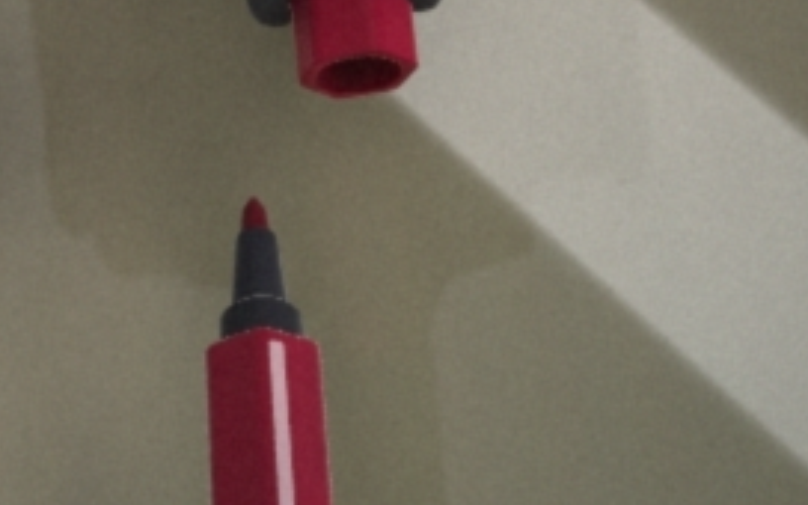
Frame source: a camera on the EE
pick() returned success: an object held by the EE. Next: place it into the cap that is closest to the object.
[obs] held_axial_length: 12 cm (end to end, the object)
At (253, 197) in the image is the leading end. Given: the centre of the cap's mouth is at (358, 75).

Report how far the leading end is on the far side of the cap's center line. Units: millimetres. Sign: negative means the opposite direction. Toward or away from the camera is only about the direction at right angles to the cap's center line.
-4
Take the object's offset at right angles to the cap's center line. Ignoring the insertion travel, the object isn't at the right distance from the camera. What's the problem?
It's too close to the camera.
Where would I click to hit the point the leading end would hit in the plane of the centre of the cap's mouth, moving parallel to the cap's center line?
(242, 68)
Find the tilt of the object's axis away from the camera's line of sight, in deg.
53.4°
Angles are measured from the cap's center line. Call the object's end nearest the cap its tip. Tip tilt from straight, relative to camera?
15.8° away from the camera.
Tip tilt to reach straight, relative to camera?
15.8° toward the camera.
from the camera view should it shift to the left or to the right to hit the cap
to the right
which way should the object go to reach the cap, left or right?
right
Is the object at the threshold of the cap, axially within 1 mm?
No
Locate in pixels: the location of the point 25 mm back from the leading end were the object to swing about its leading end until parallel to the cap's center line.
(276, 464)
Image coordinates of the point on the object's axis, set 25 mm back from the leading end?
(267, 434)
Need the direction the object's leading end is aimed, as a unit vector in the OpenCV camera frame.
[-0.03, -0.79, 0.62]
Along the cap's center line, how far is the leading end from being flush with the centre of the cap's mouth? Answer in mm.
13 mm
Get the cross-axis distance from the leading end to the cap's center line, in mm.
12 mm
